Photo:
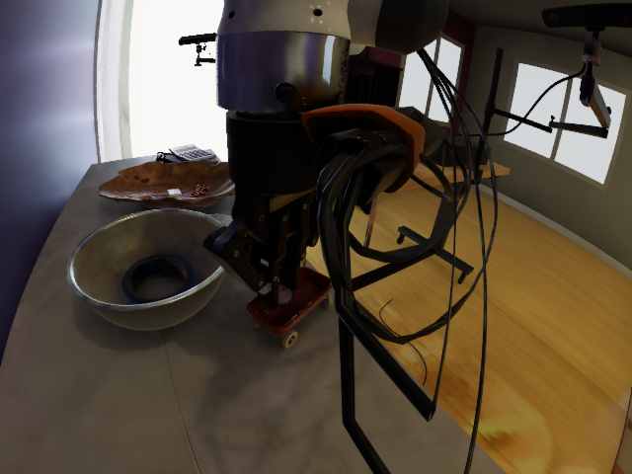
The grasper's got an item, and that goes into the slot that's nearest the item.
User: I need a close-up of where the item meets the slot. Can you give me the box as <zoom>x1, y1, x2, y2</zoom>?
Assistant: <zoom>170, 200, 370, 400</zoom>
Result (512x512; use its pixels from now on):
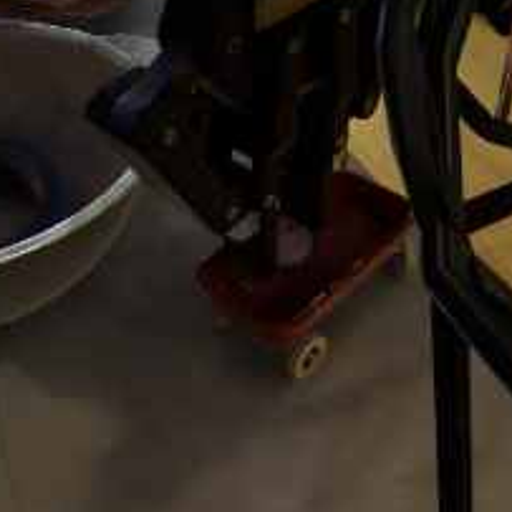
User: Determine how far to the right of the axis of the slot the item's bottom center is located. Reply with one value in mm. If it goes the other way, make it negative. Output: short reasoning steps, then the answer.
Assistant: Bottom at [278, 241], slot at [314, 238]
Gap along the axis ≈ 6.4 mm
Pushed straight in, it lands at [277, 253]
Its miss has a component of 36.0 px to the left
Scale that way ≈ 2.46 px/mm
Offset = 36.0 / 2.46 = 14.6 mm
=> -14.6
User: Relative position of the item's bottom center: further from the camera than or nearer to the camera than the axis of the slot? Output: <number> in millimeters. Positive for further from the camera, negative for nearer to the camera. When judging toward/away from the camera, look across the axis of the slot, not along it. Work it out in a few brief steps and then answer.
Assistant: Bottom at [278, 241], slot at [314, 238]
Gap along the axis ≈ 6.4 mm
Pushed straight in, it lands at [277, 253]
Its miss has a component of 17.8 px nearer to the camera
Scale that way ≈ 1.63 px/mm
Offset = 17.8 / 1.63 = 10.9 mm
=> -10.9
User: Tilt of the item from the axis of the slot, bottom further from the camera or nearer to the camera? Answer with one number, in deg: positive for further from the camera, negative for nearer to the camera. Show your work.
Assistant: If it were straight, the item would be seen about 49° from end-on
It's seen about 45° from end-on
Its upper end leans 49 - 45 = 4° nearer to the camera, so its bottom points further from the camera
=> 4
